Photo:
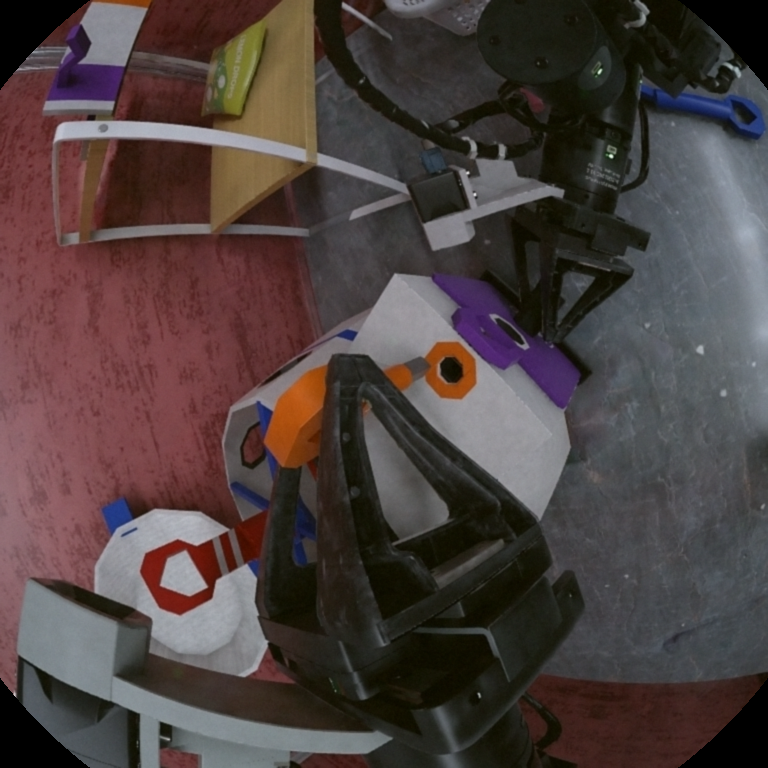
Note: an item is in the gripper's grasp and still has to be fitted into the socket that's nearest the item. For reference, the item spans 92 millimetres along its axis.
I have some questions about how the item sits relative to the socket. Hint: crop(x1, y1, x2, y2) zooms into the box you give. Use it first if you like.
crop(370, 320, 480, 430)
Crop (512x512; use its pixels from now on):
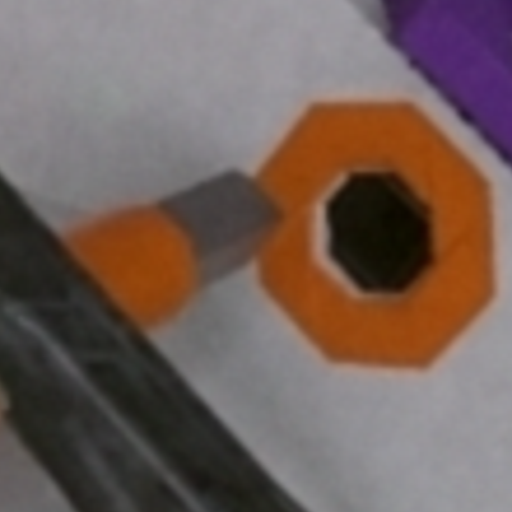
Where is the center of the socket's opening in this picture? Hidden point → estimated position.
(369, 236)
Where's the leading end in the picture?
(254, 209)
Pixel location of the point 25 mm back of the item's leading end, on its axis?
(128, 271)
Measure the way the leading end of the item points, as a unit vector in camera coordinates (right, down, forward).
[0.60, -0.29, 0.75]
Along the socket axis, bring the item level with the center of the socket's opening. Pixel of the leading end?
(321, 188)
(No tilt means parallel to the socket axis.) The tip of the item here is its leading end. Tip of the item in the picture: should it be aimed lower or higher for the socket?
lower
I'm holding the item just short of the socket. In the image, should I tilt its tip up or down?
Down
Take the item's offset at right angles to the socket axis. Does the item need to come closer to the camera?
Yes.
